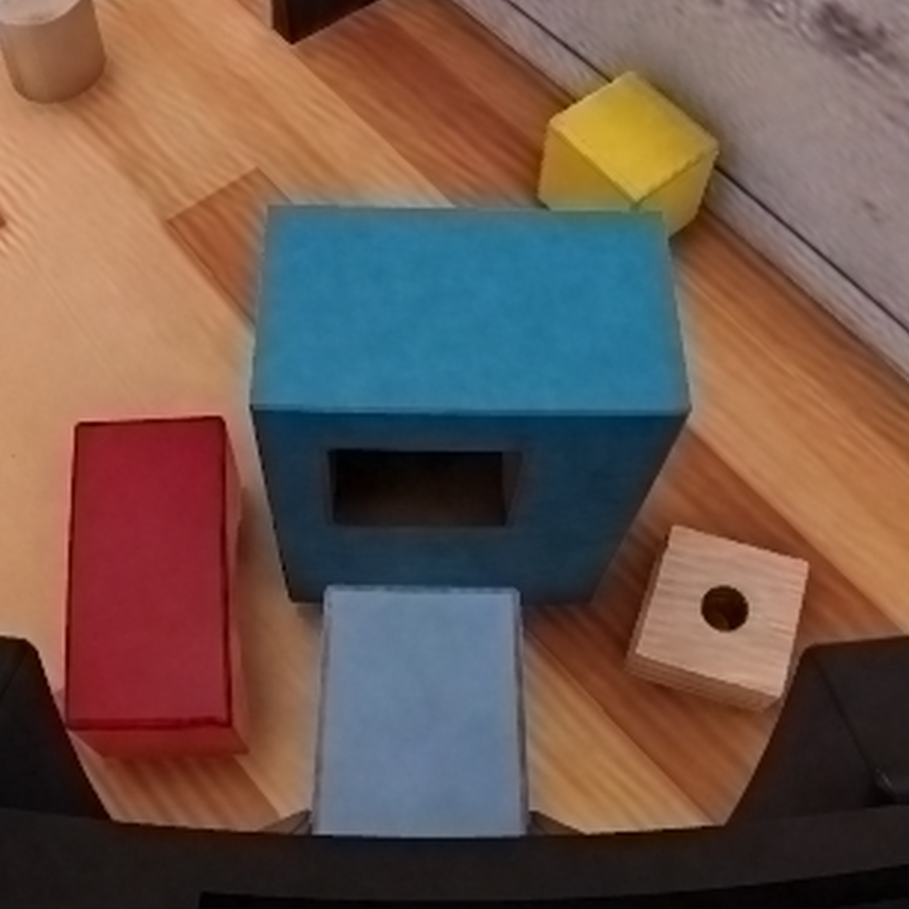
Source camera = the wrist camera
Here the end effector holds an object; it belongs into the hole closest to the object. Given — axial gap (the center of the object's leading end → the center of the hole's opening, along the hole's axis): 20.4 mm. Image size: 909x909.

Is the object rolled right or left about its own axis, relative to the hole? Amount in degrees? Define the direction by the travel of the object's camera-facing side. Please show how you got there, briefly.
Across its leading end, its midline runs from x=329, y=627 to x=511, y=630
Matched to the hole, that would run from x=329, y=626 to x=511, y=630
So it's rolled about 1° left
=> 1 degree left
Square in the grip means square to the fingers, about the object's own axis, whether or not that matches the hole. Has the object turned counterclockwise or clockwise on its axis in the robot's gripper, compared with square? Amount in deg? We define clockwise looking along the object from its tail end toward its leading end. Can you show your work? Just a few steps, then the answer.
Across its leading end, its midline runs from x=329, y=627 to x=511, y=630
Square in the fingers, that would run from x=329, y=628 to x=512, y=629
So it's rolled about 1° clockwise
=> 1 degree clockwise
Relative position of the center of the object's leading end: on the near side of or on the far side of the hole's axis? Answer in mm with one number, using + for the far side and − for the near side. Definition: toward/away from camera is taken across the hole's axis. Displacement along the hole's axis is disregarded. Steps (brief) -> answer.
Leading end at x=420, y=629, hole at x=422, y=491
Gap along the axis ≈ 20.4 mm
Pushed straight in, it lands at x=420, y=507
Its miss has a component of 16.7 px to the far side
Scale that way ≈ 2.48 px/mm
Offset = 16.7 / 2.48 = 6.7 mm
=> +6.7
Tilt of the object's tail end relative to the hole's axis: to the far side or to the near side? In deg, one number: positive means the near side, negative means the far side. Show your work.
If it were straight, the object would be seen about 73° from end-on
It's seen about 61° from end-on
Its tail end leans 73 - 61 = 12° to the near side, so its leading end points to the far side
=> +12
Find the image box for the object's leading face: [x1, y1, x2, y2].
[325, 579, 520, 671]
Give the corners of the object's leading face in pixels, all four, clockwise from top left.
x=325, y=579, x=520, y=582, x=504, y=671, x=333, y=668
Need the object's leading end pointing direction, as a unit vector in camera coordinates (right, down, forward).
[0.01, -0.63, 0.77]
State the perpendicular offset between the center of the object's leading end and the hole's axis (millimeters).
6.7
